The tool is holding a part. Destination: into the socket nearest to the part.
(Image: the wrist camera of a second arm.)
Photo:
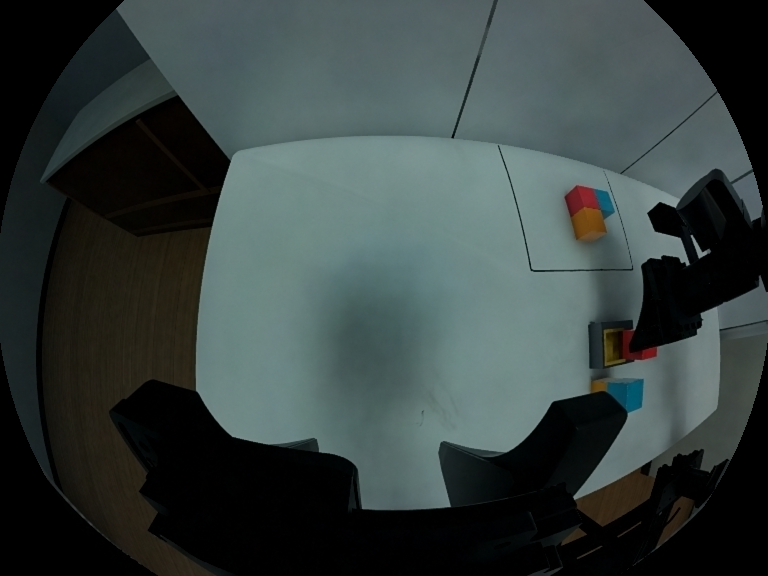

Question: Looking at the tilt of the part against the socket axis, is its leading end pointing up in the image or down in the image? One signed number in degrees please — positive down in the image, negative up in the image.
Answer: -4.0
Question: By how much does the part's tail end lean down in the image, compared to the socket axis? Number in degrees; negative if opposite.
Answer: +4.0
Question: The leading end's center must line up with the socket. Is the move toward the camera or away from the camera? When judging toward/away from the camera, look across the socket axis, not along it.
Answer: Toward
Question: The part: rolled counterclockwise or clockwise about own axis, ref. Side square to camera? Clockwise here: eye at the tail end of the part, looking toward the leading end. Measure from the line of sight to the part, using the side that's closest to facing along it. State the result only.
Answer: Counterclockwise
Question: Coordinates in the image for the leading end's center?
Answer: (630, 343)
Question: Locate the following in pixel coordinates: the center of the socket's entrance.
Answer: (615, 346)
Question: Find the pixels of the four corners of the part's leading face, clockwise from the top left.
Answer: (622, 330), (637, 328), (637, 355), (622, 358)
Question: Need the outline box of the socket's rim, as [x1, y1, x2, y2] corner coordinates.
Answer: [605, 330, 623, 362]
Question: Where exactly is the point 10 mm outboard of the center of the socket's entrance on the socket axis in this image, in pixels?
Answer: (619, 345)
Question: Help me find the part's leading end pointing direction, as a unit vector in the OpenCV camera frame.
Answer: [0.02, 0.15, 0.99]
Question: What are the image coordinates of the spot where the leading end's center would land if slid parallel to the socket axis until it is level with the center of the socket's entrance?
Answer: (623, 344)
